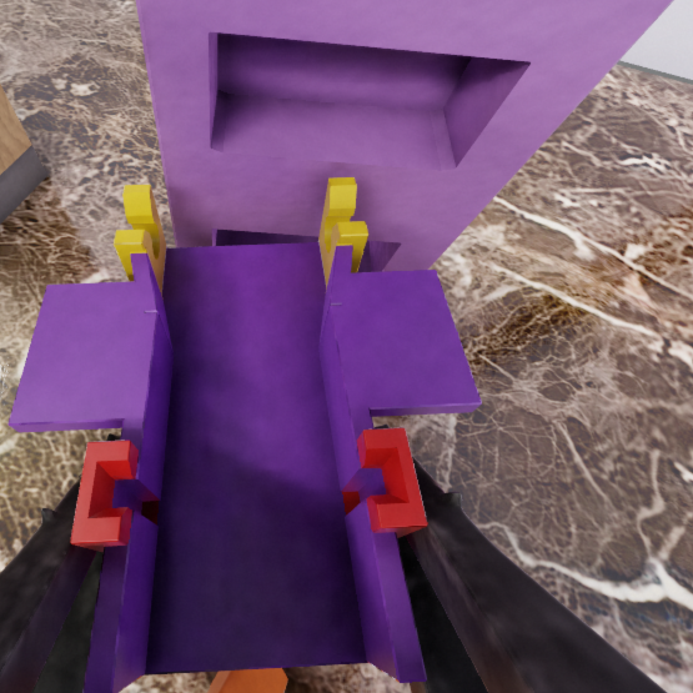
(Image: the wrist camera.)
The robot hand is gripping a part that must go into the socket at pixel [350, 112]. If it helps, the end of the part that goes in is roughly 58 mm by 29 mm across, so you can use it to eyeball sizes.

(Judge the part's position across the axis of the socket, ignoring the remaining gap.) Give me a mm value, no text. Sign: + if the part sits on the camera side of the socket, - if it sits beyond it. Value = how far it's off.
-31
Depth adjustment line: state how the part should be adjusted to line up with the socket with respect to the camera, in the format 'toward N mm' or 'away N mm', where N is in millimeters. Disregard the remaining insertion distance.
toward 31 mm
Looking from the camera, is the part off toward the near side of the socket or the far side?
Far side
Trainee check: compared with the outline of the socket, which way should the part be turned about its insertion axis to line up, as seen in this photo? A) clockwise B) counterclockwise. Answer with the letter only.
A
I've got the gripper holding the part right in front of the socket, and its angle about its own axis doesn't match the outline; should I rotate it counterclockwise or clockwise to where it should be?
Rotate it 5° clockwise.
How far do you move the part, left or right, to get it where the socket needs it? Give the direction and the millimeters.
26 mm right
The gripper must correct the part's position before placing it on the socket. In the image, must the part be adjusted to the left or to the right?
To the right
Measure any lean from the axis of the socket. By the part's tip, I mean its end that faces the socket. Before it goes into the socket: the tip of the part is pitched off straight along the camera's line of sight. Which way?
Away from the lens
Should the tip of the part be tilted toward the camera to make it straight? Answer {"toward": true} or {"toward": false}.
{"toward": true}
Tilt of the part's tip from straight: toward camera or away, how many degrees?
Away, 8°
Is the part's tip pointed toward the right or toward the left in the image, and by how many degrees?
Toward the left, 5°
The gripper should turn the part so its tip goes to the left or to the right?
So the tip goes to the right.
